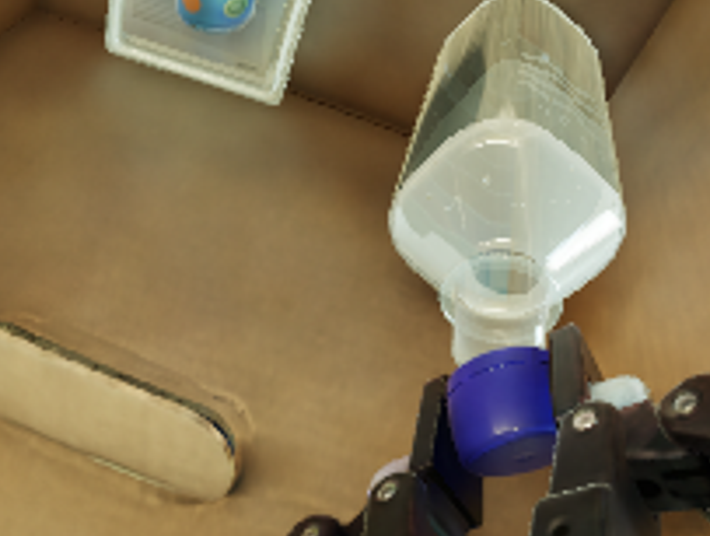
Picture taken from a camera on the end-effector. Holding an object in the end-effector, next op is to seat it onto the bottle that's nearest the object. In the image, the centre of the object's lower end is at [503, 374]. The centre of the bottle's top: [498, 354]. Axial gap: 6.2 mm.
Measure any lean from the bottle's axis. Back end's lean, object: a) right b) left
a
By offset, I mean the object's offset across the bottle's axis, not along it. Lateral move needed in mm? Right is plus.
-1.7 mm
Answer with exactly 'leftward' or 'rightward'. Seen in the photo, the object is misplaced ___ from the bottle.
rightward
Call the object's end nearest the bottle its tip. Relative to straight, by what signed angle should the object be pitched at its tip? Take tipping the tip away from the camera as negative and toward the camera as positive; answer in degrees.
-11°
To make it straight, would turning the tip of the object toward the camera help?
No
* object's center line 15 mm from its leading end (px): [517, 430]
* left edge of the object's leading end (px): [445, 384]
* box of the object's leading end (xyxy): [445, 343, 560, 401]
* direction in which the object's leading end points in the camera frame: [-0.23, -0.81, 0.53]
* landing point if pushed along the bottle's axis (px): [504, 355]
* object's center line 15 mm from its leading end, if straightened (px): [500, 426]
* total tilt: 19 deg
